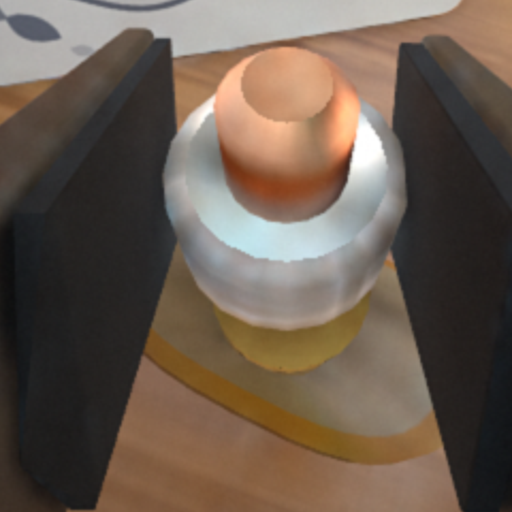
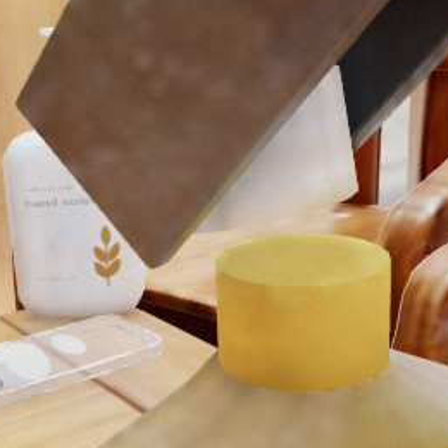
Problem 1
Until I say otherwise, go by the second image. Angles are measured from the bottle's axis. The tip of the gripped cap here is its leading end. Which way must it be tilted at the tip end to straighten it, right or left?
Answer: left

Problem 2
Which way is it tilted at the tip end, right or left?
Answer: right

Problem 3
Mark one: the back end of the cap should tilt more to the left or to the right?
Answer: right

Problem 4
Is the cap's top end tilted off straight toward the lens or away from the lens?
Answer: Away from the lens, 4 degrees.

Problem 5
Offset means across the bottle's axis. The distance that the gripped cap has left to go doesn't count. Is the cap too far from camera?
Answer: Yes

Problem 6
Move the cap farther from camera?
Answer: No

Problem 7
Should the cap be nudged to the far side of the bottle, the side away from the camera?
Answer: No

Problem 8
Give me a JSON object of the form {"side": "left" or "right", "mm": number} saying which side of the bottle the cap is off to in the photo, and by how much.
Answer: {"side": "left", "mm": 7}

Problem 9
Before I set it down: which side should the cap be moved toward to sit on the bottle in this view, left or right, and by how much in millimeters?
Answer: Right, 7 millimeters

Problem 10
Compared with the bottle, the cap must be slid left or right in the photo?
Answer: Right
